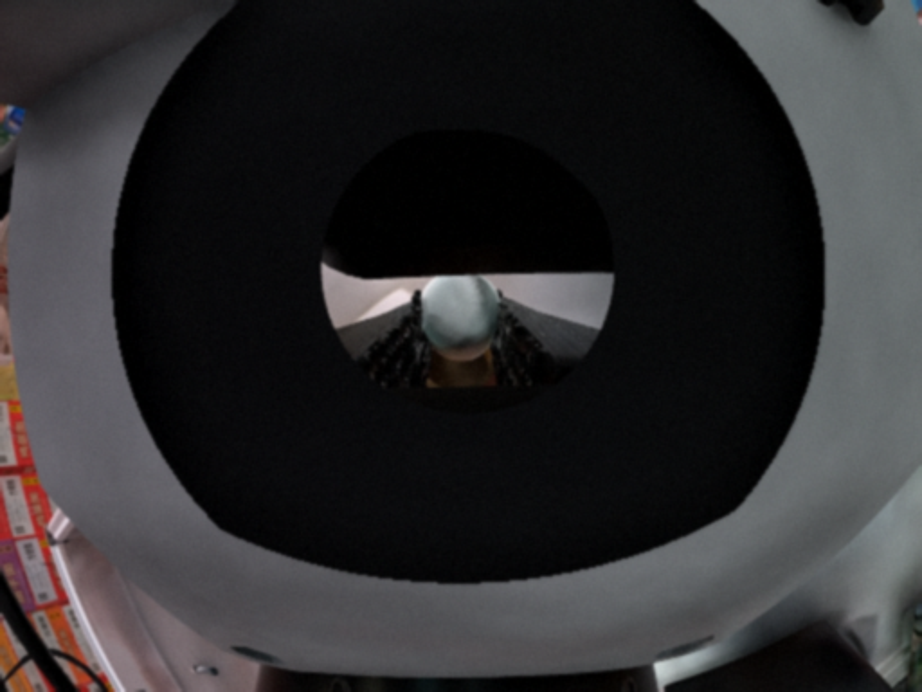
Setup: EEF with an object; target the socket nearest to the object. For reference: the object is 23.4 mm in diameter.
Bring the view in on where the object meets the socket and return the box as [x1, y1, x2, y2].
[350, 230, 550, 430]
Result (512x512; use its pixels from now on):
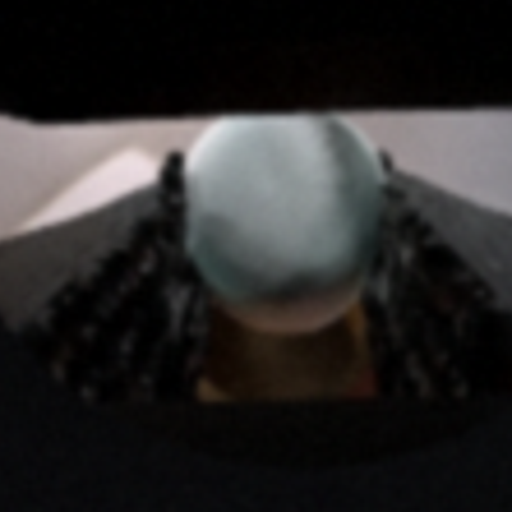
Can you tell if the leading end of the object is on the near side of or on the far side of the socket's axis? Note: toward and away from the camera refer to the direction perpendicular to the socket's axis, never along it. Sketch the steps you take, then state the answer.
Leading end at [286, 246], socket at [271, 317]
Gap along the axis ≈ 9.7 mm
Pushed straight in, it lands at [287, 276]
Its miss has a component of 40.7 px to the far side
Scale that way ≈ 6.57 px/mm
Offset = 40.7 / 6.57 = 6.2 mm
Final answer: Far side
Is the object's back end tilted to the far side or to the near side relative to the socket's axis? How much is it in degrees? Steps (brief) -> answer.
Leading end at [286, 246]
20 mm back along its center line: [283, 209]
If it were straight, that would be at [283, 170]
The difference has a component of 36.2 px to the near side
At about 7.57 px/mm, that's 36.2 / 7.57 = 4.8 mm
Its back end leans asin(4.8 / 20) = 14° that way, so its leading end points to the far side
Final answer: 14° to the near side
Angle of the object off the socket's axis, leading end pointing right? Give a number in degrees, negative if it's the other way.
1
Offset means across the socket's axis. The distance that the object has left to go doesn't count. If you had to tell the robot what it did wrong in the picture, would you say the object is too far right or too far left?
I'd say it's too far right.
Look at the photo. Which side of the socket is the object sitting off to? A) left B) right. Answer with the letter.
B
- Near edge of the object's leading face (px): [291, 334]
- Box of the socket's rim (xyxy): [180, 236, 362, 404]
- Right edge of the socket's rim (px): [363, 313]
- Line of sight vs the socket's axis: 22°
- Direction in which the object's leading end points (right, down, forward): [0.02, 0.17, 0.99]
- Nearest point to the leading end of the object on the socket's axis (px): [269, 289]
